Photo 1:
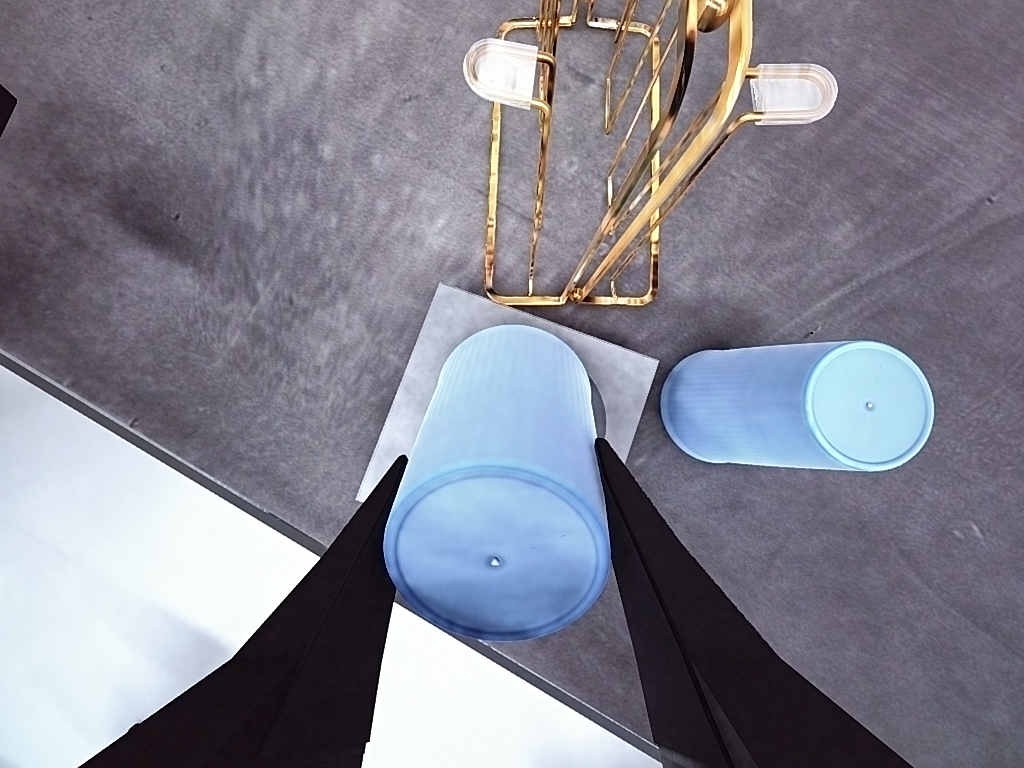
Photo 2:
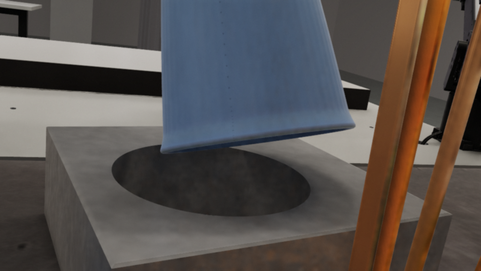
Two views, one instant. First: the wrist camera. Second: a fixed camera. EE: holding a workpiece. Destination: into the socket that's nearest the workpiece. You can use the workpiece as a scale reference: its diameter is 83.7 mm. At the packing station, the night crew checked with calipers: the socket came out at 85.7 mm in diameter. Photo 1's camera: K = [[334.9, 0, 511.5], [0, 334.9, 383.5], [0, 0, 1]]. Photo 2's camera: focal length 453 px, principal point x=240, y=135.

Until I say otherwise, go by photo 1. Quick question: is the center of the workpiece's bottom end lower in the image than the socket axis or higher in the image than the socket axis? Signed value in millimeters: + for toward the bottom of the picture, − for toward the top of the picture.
-12.1
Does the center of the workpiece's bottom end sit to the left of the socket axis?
Yes
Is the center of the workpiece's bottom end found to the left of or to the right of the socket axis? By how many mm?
12.8 mm left
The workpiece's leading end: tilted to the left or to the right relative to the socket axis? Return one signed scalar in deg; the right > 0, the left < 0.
3
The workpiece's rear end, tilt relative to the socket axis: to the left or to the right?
Left
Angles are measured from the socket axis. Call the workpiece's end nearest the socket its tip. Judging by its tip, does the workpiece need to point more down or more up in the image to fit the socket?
down
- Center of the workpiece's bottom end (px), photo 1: x=513, y=401
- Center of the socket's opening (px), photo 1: x=534, y=421
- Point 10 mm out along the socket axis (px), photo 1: x=535, y=422
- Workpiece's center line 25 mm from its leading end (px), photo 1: x=511, y=420
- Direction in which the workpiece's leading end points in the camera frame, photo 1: [0.04, -0.32, 0.95]
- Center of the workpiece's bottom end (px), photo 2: x=257, y=141
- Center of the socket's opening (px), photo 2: x=213, y=173
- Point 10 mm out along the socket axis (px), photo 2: x=215, y=151
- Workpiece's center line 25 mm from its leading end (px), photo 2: x=250, y=84
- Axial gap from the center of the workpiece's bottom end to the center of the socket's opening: 16.3 mm
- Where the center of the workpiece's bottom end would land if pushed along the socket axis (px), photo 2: x=252, y=176
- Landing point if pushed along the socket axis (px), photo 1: x=512, y=401
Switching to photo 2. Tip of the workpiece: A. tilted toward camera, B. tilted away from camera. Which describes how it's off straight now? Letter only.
A
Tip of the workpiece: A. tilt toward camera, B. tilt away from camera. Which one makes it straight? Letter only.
B
